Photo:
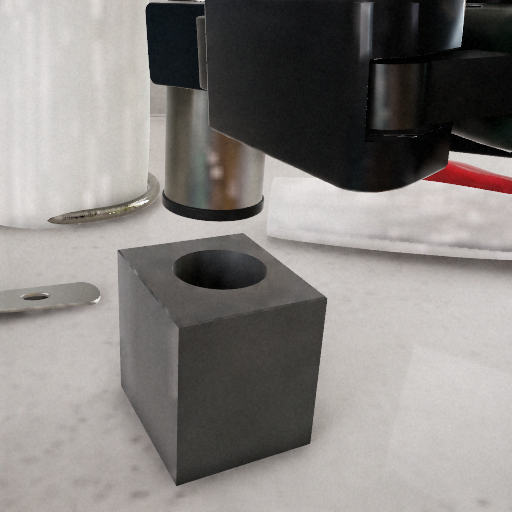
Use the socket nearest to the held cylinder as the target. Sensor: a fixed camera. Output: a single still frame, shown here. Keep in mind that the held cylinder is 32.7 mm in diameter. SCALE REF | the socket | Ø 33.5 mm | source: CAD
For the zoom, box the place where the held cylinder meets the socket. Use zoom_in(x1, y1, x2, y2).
zoom_in(40, 90, 340, 390)
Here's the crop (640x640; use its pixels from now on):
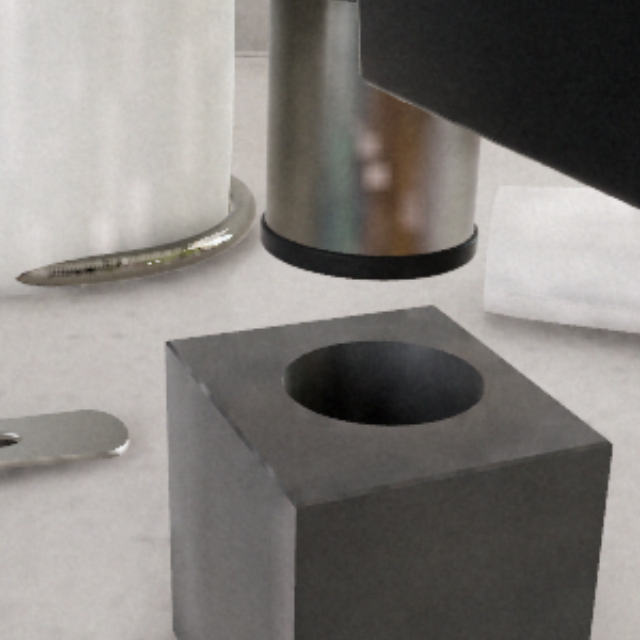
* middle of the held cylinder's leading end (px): (369, 244)
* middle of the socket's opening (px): (384, 380)
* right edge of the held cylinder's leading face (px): (476, 250)
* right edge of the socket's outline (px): (485, 384)
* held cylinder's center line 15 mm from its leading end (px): (374, 147)
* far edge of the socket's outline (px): (385, 341)
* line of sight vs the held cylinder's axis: 71 degrees
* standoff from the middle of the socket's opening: 27.1 mm
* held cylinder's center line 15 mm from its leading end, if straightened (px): (372, 147)
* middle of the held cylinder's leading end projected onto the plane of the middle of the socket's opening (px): (363, 405)
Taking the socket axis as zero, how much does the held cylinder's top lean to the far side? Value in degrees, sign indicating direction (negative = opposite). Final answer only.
0
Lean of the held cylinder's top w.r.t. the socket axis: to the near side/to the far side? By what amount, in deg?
0 degrees
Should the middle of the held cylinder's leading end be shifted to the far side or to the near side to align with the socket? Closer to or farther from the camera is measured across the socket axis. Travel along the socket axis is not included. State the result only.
far side
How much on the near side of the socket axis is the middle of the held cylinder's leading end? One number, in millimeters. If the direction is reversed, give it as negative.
9.8
